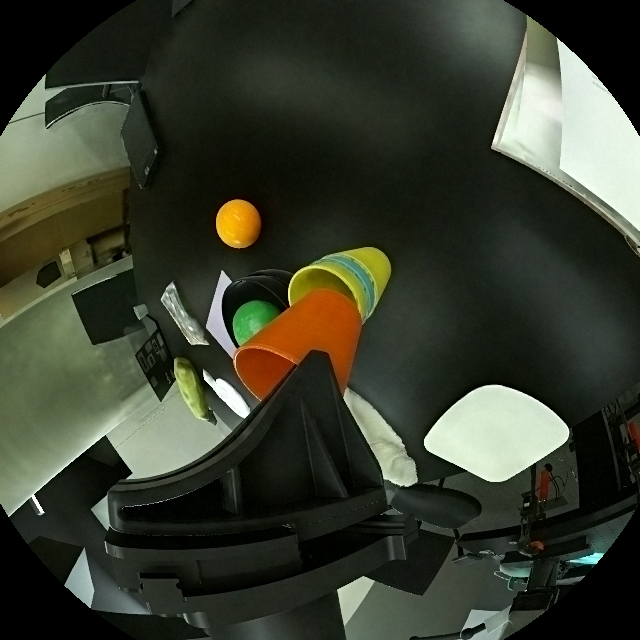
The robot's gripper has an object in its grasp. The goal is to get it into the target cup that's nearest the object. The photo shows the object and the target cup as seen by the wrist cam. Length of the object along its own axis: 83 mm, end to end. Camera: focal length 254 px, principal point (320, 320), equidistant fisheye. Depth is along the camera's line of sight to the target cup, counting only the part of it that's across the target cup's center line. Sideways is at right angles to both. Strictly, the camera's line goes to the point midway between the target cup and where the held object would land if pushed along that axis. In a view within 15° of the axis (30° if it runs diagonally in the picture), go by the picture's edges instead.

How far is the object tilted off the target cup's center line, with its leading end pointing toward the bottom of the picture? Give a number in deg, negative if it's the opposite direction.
-11

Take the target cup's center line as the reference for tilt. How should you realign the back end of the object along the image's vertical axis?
Tilt it up

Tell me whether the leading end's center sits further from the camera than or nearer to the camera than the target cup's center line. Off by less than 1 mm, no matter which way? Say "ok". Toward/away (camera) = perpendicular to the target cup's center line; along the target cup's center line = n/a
Nearer

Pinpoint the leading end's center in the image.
(331, 315)

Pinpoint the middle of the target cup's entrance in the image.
(321, 306)

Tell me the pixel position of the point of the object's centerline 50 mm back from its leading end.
(304, 356)

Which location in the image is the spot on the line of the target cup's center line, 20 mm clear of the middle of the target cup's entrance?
(309, 316)

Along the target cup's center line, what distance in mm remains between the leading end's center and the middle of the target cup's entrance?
11.5 mm

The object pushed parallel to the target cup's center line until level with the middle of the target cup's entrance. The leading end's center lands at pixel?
(338, 309)

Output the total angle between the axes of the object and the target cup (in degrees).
11 degrees
